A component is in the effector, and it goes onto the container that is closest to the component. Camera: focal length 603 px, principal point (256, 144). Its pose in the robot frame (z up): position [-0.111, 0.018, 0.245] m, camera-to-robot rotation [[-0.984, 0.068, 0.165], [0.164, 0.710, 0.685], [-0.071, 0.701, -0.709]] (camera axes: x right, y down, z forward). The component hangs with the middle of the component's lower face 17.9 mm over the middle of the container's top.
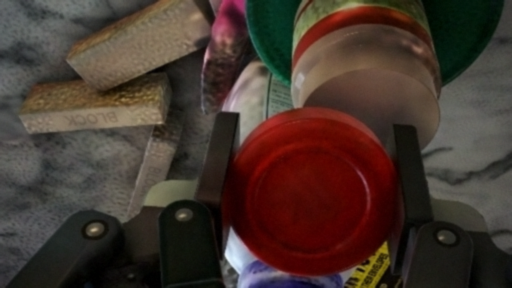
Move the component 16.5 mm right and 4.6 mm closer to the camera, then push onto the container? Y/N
No. Tilt the component's tail end 2.8° left and 24.5° farther from the camera, pivoting on its leading end. Then make that move, and push it straight on.

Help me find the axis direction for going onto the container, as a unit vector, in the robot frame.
[0.00, 0.00, -1.00]

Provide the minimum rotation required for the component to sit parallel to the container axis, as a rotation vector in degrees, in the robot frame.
[-24, 4, 0]

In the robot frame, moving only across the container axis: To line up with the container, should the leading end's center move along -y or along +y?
-y

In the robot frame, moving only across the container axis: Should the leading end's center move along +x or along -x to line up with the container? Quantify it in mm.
-x, 16.7 mm

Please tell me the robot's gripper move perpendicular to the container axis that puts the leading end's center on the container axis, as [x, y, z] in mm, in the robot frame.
[-16.7, -3.9, 0.0]
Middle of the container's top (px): (368, 123)
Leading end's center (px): (310, 183)
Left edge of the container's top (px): (298, 126)
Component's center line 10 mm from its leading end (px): (311, 198)
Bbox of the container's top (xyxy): [298, 68, 440, 170]
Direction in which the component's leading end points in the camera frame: [0.07, -0.34, 0.94]
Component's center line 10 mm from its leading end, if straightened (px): (310, 211)
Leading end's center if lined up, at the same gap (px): (372, 169)
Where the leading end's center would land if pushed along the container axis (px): (311, 137)
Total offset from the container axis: 17.1 mm
